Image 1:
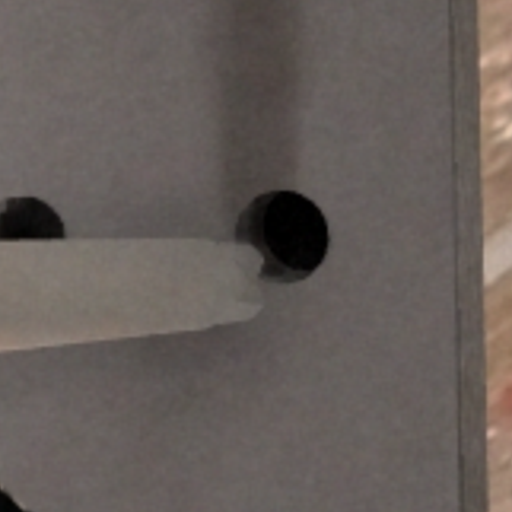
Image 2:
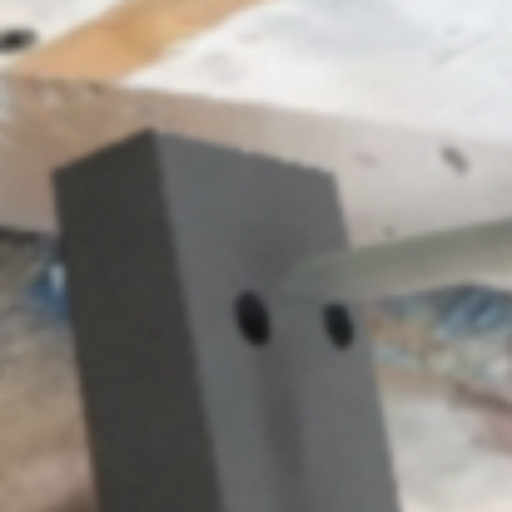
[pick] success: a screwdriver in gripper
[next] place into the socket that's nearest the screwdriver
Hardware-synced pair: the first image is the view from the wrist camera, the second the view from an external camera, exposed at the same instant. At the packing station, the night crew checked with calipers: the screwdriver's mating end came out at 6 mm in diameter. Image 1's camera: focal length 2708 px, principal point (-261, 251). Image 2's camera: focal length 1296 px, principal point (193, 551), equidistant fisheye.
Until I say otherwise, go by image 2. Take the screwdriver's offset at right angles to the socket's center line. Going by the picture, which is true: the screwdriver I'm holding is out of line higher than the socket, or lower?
higher
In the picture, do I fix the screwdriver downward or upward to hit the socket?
Fix it downward in the picture.
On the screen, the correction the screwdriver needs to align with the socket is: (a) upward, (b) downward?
(b) downward
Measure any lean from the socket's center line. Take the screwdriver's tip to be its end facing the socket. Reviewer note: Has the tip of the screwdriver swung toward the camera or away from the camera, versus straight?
The tip has swung 5° toward the camera.
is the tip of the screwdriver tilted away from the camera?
no
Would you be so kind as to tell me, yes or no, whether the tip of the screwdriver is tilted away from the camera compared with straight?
No
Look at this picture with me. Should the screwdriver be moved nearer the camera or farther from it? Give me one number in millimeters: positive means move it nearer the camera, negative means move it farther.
+2.7 mm
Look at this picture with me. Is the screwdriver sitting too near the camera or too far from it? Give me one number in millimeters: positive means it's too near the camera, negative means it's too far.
-2.7 mm
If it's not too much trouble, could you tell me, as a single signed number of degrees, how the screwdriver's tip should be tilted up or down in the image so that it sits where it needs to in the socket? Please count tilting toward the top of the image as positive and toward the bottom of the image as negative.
-5°
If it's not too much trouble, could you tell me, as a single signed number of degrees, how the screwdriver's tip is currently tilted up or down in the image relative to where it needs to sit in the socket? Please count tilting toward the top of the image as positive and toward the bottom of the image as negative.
+5°
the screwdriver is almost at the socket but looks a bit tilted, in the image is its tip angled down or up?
its tip is angled up.
